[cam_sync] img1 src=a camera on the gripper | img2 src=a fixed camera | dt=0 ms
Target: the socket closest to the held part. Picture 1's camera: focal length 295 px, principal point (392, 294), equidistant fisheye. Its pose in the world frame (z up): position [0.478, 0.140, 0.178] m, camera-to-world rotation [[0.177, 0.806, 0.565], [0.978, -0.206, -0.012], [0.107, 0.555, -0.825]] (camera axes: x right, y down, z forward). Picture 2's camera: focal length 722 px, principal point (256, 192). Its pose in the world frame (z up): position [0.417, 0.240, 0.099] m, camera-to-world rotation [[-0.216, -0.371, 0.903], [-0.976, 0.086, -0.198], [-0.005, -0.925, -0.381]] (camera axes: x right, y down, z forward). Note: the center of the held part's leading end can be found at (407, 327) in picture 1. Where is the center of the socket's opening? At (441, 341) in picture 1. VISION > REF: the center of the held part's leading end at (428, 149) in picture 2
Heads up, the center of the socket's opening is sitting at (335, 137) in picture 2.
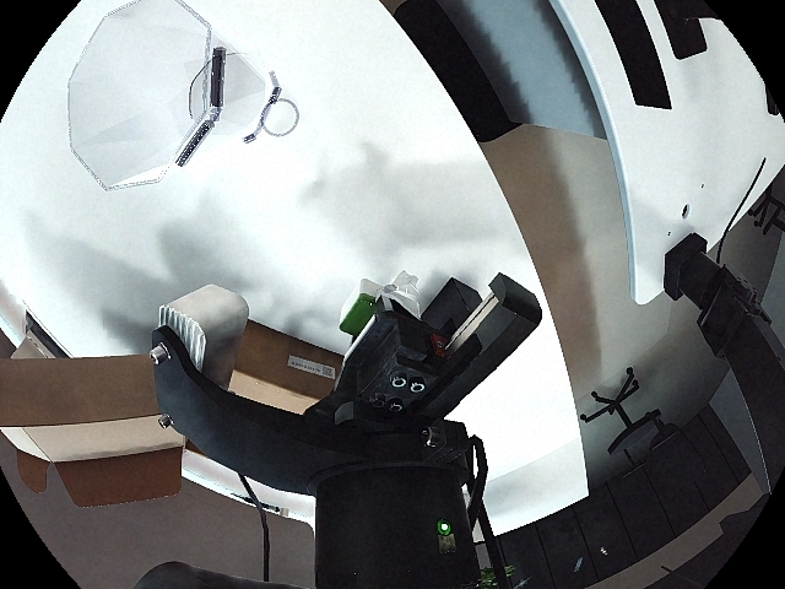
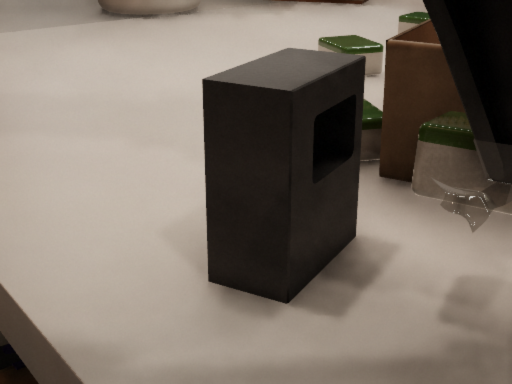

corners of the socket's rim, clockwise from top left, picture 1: (451, 316), (459, 336), (430, 367), (425, 346)
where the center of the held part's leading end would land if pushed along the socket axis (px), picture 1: (443, 341)
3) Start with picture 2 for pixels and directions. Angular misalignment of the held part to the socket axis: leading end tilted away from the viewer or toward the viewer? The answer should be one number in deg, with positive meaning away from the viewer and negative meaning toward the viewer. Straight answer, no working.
-1
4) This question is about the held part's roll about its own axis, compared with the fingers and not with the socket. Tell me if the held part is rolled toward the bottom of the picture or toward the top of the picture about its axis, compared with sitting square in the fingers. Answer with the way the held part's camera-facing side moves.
up
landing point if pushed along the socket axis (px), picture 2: (333, 134)
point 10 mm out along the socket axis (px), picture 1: (430, 337)
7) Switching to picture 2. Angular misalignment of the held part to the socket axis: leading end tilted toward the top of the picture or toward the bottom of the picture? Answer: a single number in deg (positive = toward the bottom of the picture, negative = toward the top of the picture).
-1
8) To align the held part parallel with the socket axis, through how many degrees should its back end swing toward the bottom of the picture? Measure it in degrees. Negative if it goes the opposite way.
-1
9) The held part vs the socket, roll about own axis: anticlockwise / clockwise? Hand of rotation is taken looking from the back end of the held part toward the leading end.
clockwise
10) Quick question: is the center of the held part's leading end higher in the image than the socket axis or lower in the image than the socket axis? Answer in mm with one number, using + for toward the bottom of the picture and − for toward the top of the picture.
-0.9
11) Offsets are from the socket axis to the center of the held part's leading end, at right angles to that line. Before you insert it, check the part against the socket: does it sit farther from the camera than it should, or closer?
Closer
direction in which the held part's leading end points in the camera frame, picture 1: [0.85, 0.39, 0.35]
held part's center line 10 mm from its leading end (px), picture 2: (460, 155)
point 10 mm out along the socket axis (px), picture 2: (363, 142)
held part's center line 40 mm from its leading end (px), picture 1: (355, 305)
